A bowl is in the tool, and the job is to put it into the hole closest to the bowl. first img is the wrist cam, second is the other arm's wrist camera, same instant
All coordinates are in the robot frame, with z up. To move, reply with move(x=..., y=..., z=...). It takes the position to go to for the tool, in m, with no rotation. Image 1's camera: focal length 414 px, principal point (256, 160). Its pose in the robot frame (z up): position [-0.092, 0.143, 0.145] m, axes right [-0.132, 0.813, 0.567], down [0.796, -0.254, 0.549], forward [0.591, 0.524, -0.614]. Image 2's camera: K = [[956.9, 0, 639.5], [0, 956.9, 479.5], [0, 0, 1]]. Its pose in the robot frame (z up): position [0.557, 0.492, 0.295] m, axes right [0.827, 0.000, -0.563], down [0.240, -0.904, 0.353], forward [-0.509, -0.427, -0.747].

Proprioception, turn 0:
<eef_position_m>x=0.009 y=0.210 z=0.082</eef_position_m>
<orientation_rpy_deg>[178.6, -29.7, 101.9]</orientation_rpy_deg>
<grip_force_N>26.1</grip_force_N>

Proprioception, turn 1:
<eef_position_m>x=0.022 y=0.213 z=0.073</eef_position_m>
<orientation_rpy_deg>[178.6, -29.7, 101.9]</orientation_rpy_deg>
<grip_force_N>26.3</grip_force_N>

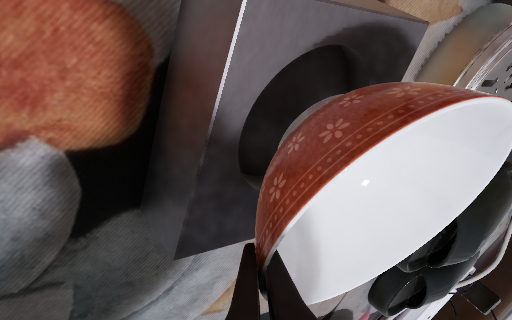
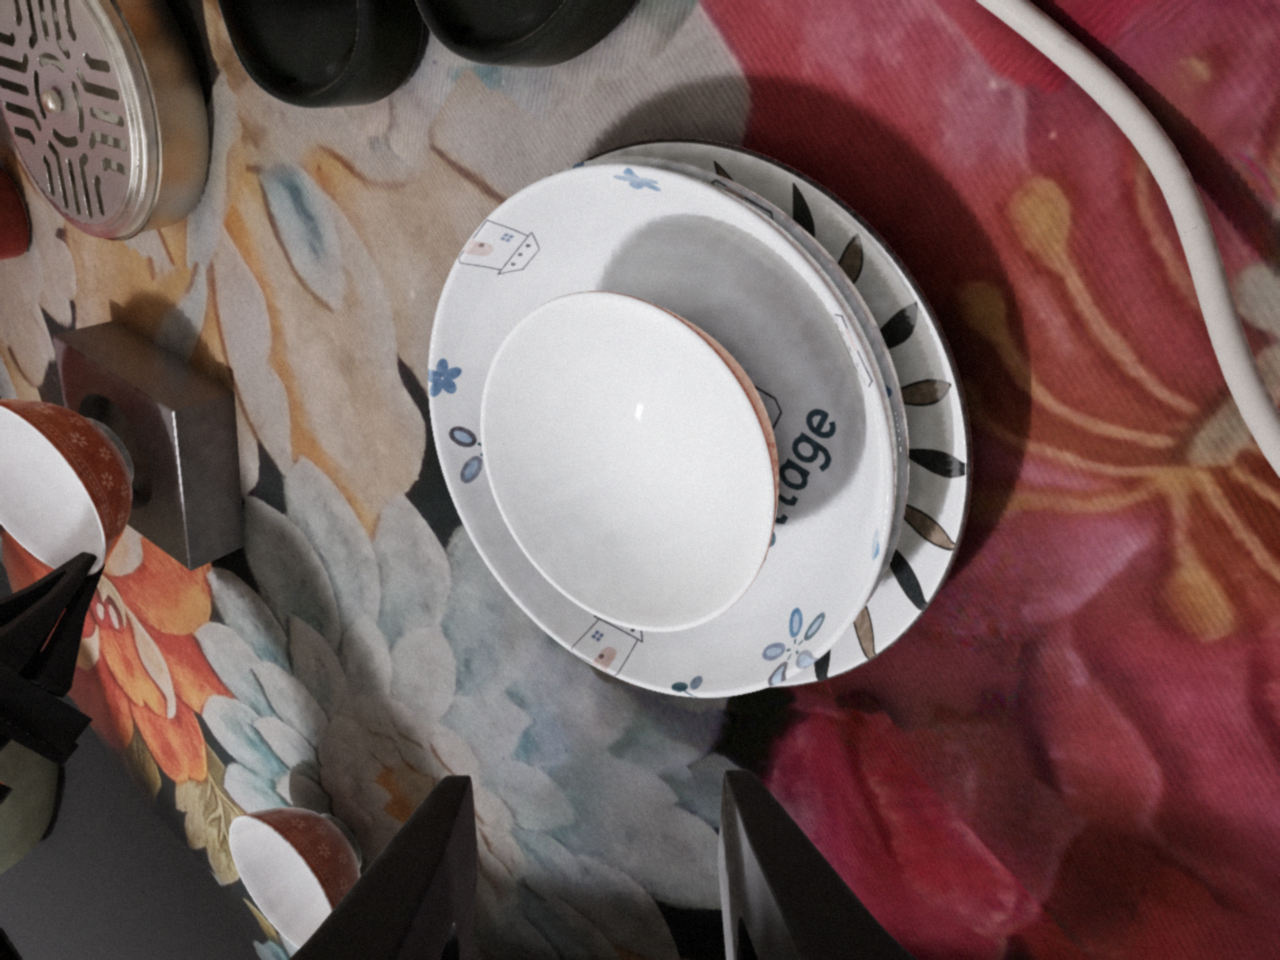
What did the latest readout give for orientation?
[178.6, -29.7, 101.9]
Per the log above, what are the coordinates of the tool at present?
x=0.022 y=0.213 z=0.073
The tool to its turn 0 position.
move(x=0.009, y=0.210, z=0.082)
